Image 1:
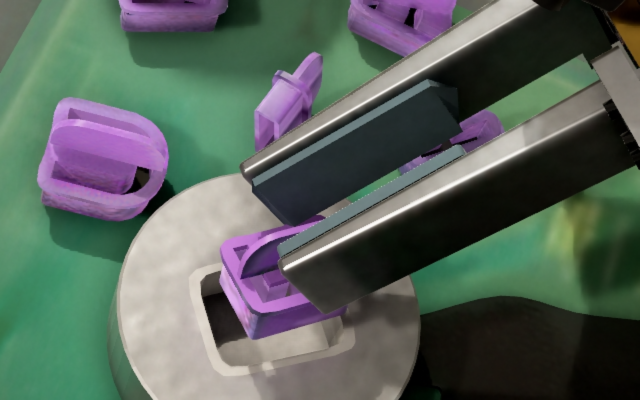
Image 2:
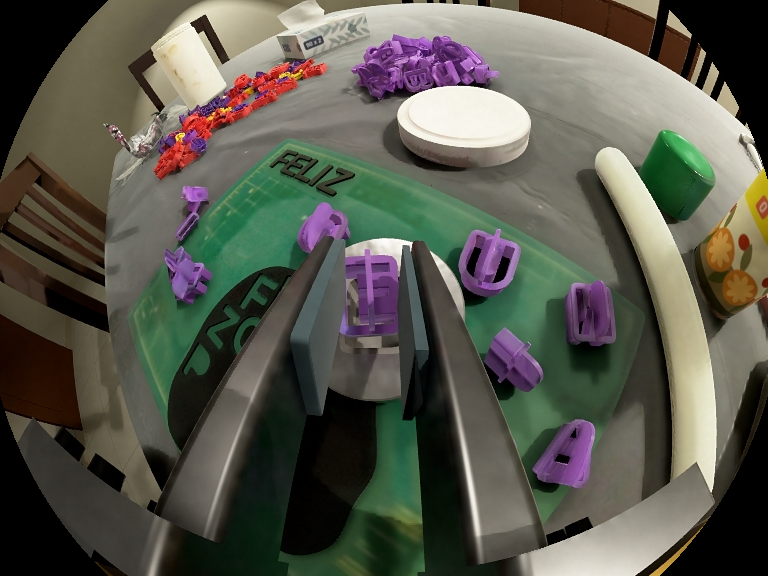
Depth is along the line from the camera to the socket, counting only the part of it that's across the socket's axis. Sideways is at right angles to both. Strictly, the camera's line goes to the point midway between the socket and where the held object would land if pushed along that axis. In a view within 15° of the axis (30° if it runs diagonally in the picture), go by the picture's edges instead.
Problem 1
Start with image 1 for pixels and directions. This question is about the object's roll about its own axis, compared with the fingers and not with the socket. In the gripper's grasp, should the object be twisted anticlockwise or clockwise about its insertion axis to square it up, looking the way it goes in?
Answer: Clockwise

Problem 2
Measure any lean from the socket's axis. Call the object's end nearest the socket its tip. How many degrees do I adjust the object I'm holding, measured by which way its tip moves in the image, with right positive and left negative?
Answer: -6.7°

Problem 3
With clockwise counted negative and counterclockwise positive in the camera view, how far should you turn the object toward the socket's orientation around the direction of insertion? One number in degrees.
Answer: -6.1°

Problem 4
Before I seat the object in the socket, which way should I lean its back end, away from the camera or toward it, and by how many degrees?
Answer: Toward the camera, by 12.0 degrees.

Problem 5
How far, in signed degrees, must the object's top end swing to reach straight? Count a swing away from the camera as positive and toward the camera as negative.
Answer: -12.0°

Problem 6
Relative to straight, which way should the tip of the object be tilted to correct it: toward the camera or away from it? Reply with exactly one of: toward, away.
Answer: away

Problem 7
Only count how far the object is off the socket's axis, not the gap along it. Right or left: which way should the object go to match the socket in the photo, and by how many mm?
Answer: Left, 1 mm

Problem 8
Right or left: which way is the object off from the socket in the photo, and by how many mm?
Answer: Right, 1 mm

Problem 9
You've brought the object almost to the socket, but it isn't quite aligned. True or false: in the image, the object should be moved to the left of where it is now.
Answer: True
